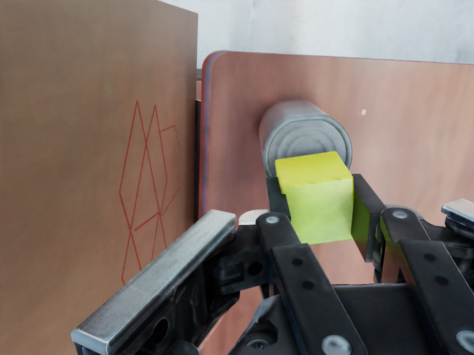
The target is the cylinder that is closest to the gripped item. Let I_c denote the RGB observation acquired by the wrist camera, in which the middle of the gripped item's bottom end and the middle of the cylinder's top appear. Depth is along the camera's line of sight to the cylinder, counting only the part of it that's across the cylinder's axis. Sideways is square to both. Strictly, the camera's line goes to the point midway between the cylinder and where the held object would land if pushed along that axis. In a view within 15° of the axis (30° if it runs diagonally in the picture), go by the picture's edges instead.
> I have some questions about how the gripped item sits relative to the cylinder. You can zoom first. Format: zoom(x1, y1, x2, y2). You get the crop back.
zoom(180, 70, 410, 300)
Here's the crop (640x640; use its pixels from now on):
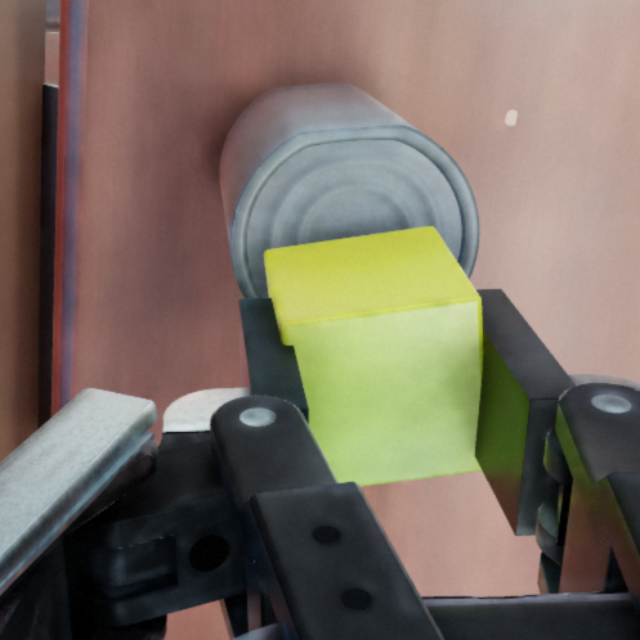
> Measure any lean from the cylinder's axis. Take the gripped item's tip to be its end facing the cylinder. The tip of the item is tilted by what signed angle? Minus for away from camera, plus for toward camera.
+7°
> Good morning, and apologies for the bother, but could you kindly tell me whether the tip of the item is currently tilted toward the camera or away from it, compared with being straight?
Toward
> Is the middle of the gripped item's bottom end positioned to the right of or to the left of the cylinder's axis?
left
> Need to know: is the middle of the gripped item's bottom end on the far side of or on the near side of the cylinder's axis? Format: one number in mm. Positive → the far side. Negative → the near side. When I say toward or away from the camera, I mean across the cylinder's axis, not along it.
10.6
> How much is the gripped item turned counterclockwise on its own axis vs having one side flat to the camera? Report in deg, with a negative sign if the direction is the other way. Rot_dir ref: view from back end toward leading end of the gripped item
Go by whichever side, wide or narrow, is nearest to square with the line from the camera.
-14
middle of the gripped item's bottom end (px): (355, 316)
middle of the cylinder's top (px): (354, 241)
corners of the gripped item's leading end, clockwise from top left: (262, 248), (434, 223), (442, 379), (281, 401)
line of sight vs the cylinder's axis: 18°
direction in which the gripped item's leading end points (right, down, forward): [0.00, -0.43, 0.90]
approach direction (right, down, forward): [0.02, -0.31, 0.95]
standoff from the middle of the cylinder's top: 4.8 mm
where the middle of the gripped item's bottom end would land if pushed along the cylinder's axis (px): (350, 307)
